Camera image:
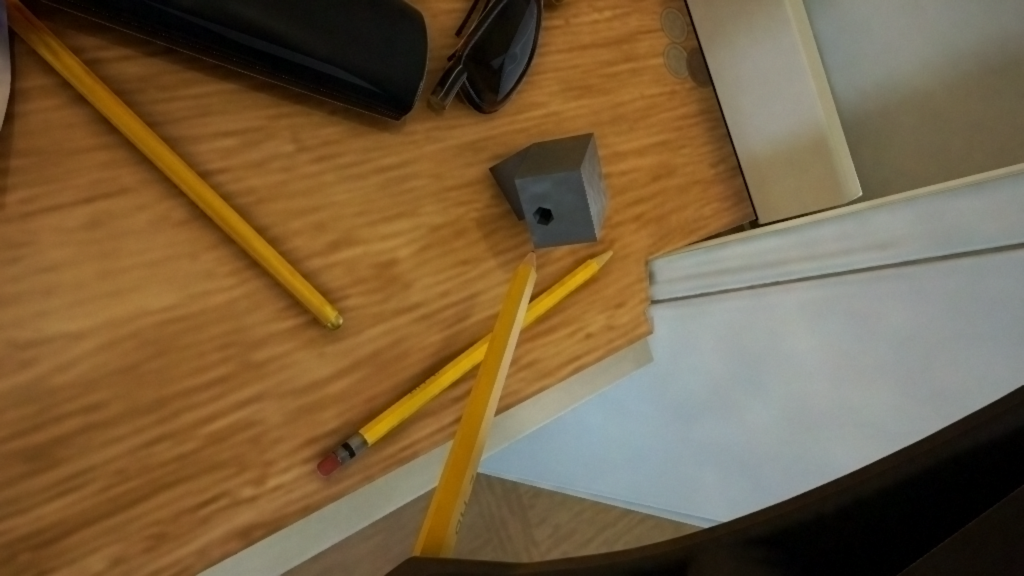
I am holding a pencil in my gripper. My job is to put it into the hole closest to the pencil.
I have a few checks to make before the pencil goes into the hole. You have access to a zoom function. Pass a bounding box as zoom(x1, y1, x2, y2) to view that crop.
zoom(480, 200, 620, 340)
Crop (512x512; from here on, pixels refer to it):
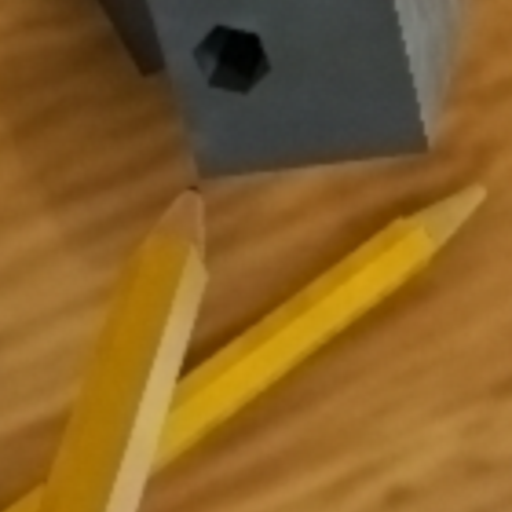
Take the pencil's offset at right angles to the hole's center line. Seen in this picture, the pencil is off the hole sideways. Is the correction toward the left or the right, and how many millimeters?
Toward the left, 1.5 mm
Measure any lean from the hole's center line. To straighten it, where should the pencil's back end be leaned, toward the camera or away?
It should be leaned away from the camera.
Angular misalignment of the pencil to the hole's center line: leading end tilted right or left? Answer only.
left
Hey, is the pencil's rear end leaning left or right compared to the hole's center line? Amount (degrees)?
right, 2°
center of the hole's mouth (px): (231, 59)
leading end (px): (193, 190)
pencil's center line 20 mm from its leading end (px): (157, 299)
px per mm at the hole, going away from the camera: 8.2
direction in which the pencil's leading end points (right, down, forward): [0.19, -0.54, 0.82]
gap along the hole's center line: 25.9 mm
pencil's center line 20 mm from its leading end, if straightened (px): (147, 303)
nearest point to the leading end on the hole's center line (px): (178, 185)
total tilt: 3°
